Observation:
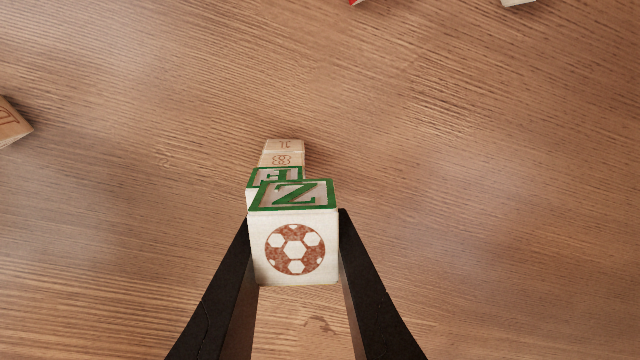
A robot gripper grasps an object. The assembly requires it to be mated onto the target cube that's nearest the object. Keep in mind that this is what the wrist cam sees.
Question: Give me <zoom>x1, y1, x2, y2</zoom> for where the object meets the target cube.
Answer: <zoom>150, 70, 360, 280</zoom>
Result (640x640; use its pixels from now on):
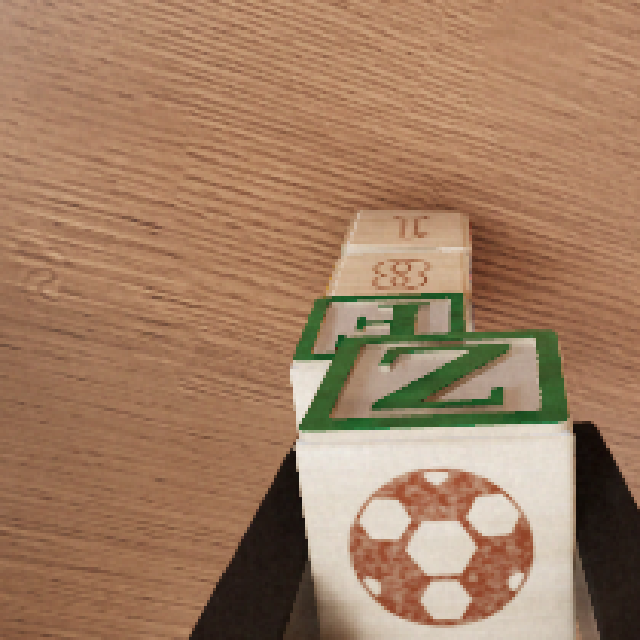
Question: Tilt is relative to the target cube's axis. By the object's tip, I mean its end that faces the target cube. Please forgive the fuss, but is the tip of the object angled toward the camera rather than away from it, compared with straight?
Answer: No
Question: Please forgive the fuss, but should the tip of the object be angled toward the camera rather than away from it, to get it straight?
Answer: Yes
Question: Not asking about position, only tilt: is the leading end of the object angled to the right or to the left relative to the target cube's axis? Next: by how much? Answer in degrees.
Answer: Right, 4.4°
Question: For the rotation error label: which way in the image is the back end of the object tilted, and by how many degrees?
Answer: Left, 4.4°
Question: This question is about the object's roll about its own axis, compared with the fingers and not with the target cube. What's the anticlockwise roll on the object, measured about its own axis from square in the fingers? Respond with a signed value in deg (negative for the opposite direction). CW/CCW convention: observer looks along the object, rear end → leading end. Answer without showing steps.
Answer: -0.7
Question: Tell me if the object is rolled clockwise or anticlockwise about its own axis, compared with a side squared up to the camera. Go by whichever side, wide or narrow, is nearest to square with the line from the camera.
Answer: Anticlockwise
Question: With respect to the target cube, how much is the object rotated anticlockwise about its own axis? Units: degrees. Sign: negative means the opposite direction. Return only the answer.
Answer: 1.3
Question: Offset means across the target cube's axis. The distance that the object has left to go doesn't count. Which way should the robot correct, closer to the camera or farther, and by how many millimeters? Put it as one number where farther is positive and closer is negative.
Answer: +15.0 mm
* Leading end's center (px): [457, 429]
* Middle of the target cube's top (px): [385, 437]
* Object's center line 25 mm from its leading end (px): [444, 526]
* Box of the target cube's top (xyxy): [286, 354, 475, 513]
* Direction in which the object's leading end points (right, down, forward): [-0.01, -0.34, 0.94]
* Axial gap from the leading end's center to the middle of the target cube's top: 2.20 cm
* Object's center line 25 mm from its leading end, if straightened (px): [460, 540]
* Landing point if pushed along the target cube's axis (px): [455, 361]
